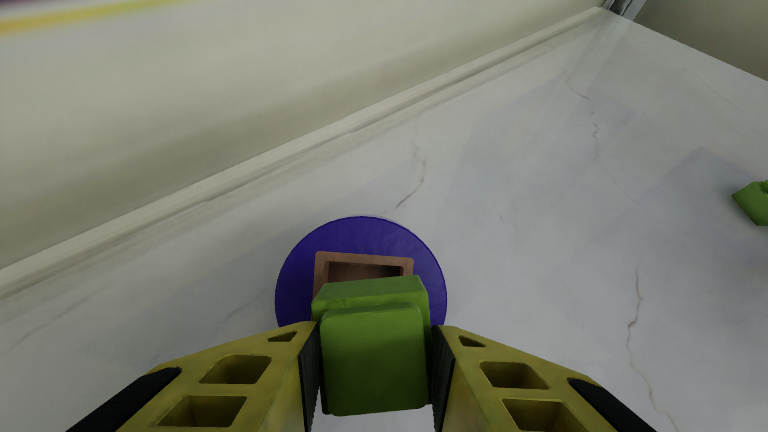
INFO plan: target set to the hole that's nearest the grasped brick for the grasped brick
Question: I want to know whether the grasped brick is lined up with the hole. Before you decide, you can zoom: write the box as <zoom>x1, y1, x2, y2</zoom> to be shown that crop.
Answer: <zoom>280, 180, 500, 400</zoom>
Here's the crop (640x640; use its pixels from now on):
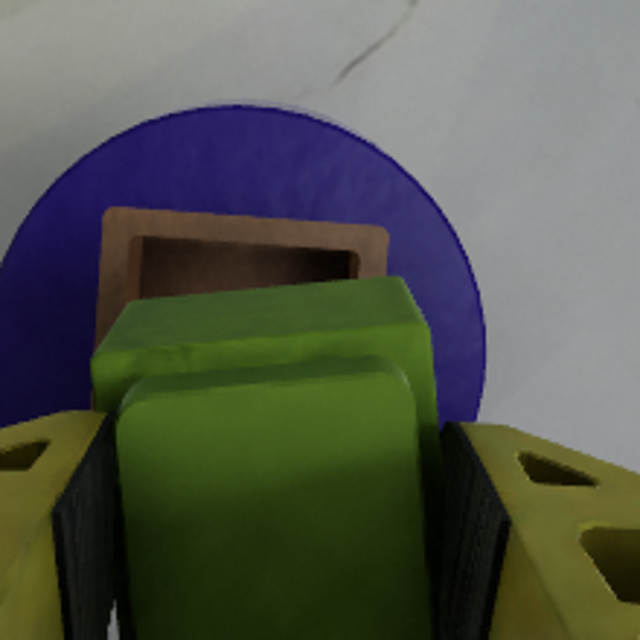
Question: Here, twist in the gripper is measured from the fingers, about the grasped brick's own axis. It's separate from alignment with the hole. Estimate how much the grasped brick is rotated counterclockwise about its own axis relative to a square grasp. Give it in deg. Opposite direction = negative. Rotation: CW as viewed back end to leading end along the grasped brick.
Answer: 8
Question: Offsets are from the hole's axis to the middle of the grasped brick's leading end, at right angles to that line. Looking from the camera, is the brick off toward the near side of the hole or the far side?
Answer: Near side
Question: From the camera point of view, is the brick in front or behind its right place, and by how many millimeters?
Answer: In front, 2.2 mm
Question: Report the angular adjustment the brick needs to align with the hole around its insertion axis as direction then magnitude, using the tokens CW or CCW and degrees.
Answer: CW 10
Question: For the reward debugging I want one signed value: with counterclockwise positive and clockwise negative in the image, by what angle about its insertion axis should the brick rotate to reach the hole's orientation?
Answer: -10°
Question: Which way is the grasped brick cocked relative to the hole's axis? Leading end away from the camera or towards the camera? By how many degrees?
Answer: 0 deg
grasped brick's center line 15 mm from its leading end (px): [275, 485]
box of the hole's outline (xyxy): [113, 234, 360, 476]
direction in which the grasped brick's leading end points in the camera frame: [-0.02, -0.05, 1.00]
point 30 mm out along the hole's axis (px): [224, 444]
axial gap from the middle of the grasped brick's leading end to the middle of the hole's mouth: 28.7 mm
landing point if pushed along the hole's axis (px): [277, 344]
